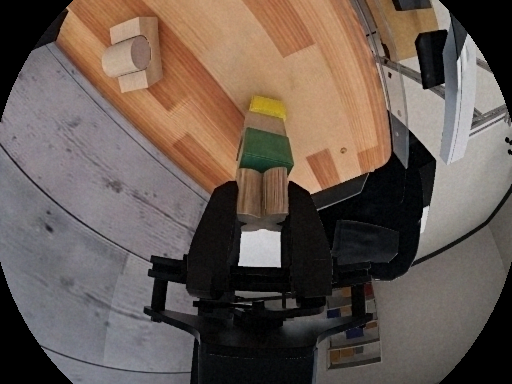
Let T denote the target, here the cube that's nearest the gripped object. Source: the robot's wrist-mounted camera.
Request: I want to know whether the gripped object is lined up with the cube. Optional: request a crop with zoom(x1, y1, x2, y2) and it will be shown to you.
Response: zoom(200, 100, 320, 220)
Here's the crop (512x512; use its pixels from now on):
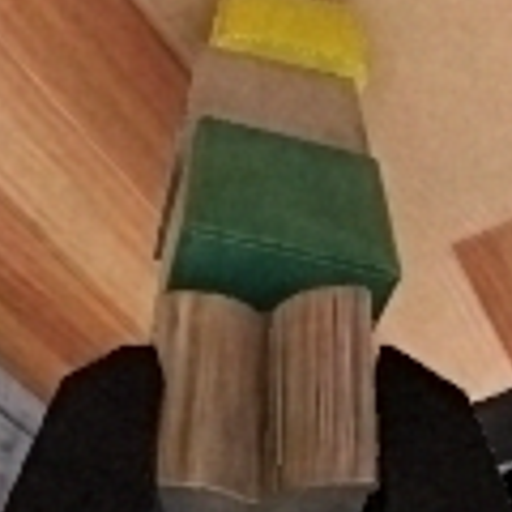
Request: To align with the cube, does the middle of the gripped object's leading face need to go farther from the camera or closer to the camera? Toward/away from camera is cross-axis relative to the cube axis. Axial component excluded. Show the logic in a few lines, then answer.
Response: Leading end at (270, 346), cube at (266, 331)
Gap along the axis ≈ 5.8 mm
Pushed straight on, it lands at (270, 314)
Its miss has a component of 17.2 px closer to the camera
Scale that way ≈ 5.48 px/mm
Offset = 17.2 / 5.48 = 3.1 mm
=> Farther
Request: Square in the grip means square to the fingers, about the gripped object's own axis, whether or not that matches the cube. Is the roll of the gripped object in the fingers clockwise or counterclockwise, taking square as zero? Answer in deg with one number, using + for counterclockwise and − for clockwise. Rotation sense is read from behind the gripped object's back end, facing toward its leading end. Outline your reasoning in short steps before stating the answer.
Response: Across its leading end, its midline runs from (174, 348) to (369, 343)
Square in the fingers, that would run from (173, 342) to (368, 350)
So it's rolled about 7° counterclockwise
=> +7
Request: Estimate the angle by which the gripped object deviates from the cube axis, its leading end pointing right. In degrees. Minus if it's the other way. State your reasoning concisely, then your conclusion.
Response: Leading end at (270, 346)
20 mm back along its center line: (264, 492)
If it were straight, that would be at (271, 477)
The difference has a component of 7.1 px left
At about 9.05 px/mm, that's 7.1 / 9.05 = 0.8 mm
Its back end leans asin(0.8 / 20) = 2° that way, so its leading end points right
=> +2
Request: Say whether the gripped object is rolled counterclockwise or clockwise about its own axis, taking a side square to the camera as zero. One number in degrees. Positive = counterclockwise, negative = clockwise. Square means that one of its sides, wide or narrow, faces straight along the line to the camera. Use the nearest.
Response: +7
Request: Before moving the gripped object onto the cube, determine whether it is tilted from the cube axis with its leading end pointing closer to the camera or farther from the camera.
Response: Closer
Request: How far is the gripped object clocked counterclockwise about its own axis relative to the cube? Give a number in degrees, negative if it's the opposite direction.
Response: +21
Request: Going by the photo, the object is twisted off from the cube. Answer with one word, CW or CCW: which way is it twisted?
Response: CCW
